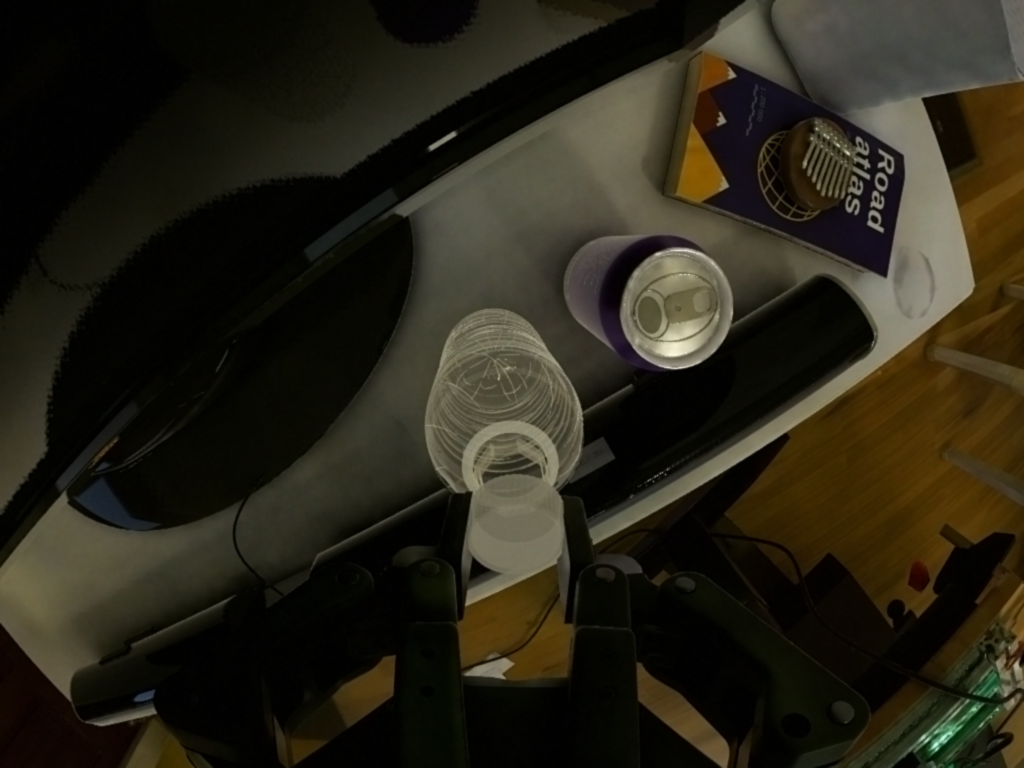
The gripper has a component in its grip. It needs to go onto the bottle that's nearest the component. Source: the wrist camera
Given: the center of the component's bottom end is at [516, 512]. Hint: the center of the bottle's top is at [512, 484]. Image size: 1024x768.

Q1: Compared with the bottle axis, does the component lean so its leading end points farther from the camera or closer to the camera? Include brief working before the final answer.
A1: If it were straight, the component would be seen about 30° from end-on
It's seen about 40° from end-on
Its back end leans 40 - 30 = 10° farther from the camera, so its leading end points closer to the camera
=> closer

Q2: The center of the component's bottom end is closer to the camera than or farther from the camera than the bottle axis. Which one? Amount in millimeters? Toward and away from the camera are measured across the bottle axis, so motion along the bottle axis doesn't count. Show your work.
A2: Leading end at [516, 512], bottle at [512, 484]
Gap along the axis ≈ 5.0 mm
Pushed straight on, it lands at [515, 504]
Its miss has a component of 20.0 px farther from the camera
Scale that way ≈ 2.83 px/mm
Offset = 20.0 / 2.83 = 7.1 mm
=> farther, 7.1 mm

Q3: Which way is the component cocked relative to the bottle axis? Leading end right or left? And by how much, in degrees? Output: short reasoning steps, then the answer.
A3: Leading end at [516, 512]
10 mm back along its center line: [516, 534]
If it were straight, that would be at [519, 529]
The difference has a component of 3.6 px left
At about 3.49 px/mm, that's 3.6 / 3.49 = 1.0 mm
Its back end leans asin(1.0 / 10) = 6° that way, so its leading end points right
=> right, 6°
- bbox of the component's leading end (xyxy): [468, 473, 564, 546]
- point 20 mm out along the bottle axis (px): [517, 517]
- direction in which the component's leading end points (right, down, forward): [0.01, -0.43, 0.90]
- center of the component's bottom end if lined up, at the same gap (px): [513, 491]
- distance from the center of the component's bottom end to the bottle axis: 7.1 mm
